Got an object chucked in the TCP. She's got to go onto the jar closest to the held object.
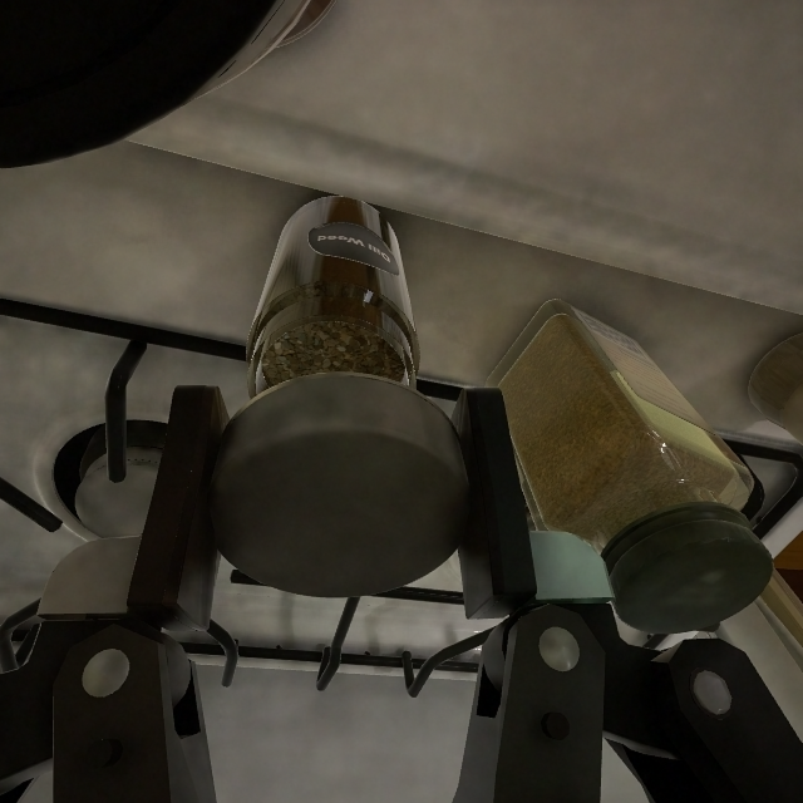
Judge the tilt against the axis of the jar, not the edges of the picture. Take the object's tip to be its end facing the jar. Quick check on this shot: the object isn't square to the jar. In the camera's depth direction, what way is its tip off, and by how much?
Toward the camera, 3°
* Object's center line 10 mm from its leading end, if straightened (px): (341, 508)
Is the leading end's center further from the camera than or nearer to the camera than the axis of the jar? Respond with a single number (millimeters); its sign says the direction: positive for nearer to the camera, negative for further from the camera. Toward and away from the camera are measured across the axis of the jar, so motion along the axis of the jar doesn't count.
2.5
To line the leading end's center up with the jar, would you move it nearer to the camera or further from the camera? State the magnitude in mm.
2.5 mm further
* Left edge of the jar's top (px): (246, 387)
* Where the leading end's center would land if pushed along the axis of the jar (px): (344, 382)
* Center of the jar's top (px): (333, 390)
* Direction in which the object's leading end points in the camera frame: [-0.08, -0.62, 0.78]
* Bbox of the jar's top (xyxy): [248, 314, 417, 453]
